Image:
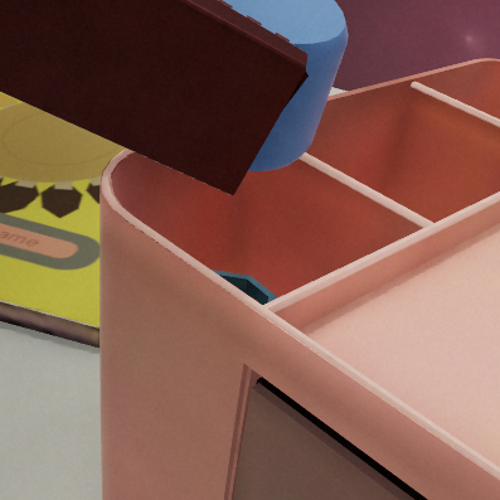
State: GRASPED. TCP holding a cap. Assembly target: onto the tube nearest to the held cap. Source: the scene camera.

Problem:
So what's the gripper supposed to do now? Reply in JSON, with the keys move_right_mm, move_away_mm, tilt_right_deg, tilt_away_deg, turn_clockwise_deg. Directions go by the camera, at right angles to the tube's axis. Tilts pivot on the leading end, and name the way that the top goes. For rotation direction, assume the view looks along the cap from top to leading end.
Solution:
{"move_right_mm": 0.5, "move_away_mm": -0.6, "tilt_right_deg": -6, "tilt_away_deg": 8, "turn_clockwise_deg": 0}
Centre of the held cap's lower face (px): [231, 125]
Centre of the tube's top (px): [221, 299]
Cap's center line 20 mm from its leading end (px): [255, 2]
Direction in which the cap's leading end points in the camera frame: [-0.30, 0.66, 0.69]
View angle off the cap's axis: 59 deg

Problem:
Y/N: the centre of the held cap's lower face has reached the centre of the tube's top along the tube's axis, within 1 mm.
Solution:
No
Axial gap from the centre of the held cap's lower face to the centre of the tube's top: 33 mm
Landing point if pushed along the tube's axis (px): [219, 297]
